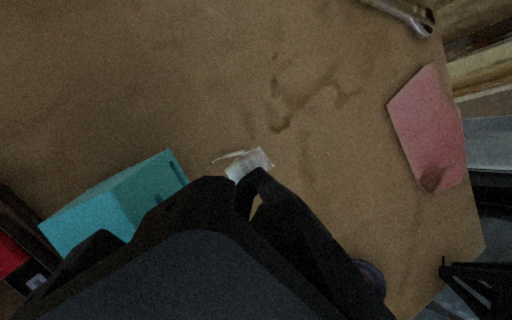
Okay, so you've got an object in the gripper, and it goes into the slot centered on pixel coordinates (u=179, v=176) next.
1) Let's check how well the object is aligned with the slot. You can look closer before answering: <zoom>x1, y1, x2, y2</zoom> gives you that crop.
<zoom>120, 110, 300, 290</zoom>
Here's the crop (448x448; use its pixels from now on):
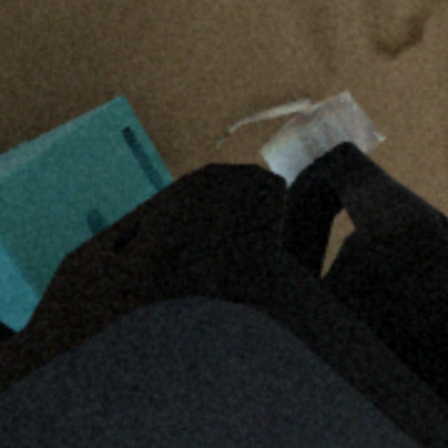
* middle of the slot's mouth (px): x=147, y=166
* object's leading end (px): x=274, y=173
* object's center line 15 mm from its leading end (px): x=327, y=140
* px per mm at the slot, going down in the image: 3.9
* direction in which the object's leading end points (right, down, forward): [-0.85, 0.52, 0.01]
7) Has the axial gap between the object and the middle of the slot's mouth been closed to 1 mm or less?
no
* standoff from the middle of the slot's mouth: 30.2 mm
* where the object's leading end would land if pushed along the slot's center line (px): x=162, y=227
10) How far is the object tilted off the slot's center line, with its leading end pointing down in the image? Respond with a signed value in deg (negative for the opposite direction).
5.3
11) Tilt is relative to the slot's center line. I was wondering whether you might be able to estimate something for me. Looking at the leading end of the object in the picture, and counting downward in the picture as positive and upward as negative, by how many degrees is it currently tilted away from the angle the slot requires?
+5.3°
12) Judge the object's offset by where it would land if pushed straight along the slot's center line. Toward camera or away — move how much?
9.3 mm away from the camera.
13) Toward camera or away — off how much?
9.3 mm toward the camera.
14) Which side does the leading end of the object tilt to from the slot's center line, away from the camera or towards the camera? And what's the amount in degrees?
2.4° towards
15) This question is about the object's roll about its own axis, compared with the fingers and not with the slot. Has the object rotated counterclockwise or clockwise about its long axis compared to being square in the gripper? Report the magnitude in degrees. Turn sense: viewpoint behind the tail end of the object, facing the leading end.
6.9° clockwise
